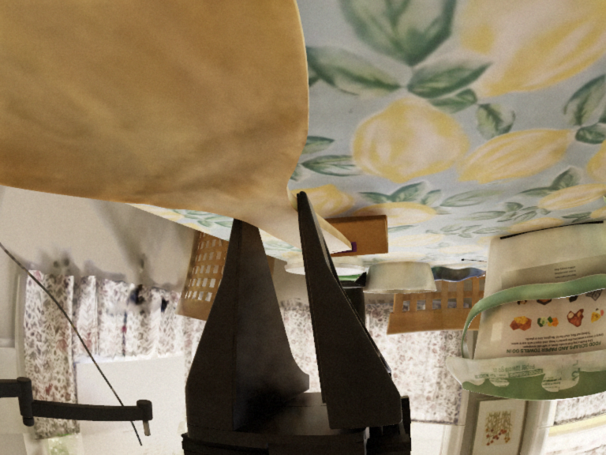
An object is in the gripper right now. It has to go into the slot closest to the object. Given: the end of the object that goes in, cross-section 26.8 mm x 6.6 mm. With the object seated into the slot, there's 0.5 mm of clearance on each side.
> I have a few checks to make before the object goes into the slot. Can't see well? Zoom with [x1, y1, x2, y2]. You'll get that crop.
[270, 200, 370, 300]
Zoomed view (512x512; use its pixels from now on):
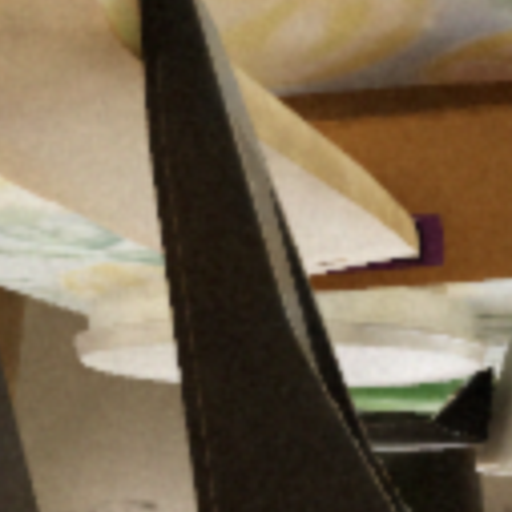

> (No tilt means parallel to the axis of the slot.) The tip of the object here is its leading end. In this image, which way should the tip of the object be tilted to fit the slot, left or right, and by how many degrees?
Right, 2 degrees

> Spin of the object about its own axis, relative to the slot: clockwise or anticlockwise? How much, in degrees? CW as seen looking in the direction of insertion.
8° anticlockwise

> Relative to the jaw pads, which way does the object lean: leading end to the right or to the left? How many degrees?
2° right

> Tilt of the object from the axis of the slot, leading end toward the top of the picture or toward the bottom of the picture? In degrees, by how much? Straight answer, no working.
5° down

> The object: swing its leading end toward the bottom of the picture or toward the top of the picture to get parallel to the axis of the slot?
Up

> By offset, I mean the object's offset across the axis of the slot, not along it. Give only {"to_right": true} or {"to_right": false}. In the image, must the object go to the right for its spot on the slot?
{"to_right": false}

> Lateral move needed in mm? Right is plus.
-1.6 mm

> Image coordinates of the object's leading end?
(343, 250)

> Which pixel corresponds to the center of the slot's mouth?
(343, 245)

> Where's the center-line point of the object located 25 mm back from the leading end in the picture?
(316, 237)

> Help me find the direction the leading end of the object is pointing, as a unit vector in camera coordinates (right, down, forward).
[0.27, 0.15, 0.95]

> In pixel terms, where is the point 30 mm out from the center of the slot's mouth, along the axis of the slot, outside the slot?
(304, 246)

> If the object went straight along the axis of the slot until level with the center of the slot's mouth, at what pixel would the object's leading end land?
(352, 249)

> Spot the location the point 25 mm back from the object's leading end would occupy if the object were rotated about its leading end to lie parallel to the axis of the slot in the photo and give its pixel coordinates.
(310, 252)
